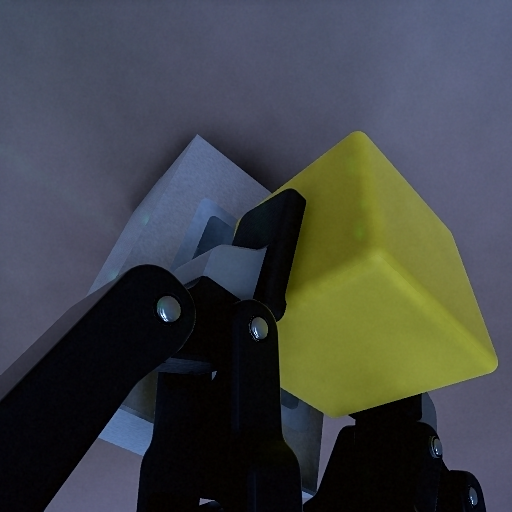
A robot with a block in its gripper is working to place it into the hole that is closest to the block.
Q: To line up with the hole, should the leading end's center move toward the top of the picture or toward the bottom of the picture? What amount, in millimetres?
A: 7 mm up
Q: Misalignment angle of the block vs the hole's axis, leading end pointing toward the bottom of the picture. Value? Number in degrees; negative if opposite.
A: 0
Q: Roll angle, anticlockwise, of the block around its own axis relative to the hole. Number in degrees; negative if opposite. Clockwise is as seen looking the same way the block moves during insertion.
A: 2
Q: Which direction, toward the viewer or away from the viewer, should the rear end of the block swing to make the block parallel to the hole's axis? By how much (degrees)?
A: 8 degrees toward
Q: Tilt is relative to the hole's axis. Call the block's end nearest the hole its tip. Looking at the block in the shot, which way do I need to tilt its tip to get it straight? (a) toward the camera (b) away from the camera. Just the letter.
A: b
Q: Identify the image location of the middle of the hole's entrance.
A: [251, 307]
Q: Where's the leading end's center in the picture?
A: [280, 315]
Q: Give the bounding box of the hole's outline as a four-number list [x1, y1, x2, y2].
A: [159, 212, 314, 412]
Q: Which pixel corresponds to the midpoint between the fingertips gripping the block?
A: [335, 253]
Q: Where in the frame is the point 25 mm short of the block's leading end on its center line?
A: [344, 282]
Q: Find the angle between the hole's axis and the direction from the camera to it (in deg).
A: 44
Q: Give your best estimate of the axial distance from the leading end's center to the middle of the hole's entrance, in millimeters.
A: 11
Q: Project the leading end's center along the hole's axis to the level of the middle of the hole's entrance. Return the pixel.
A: [260, 325]
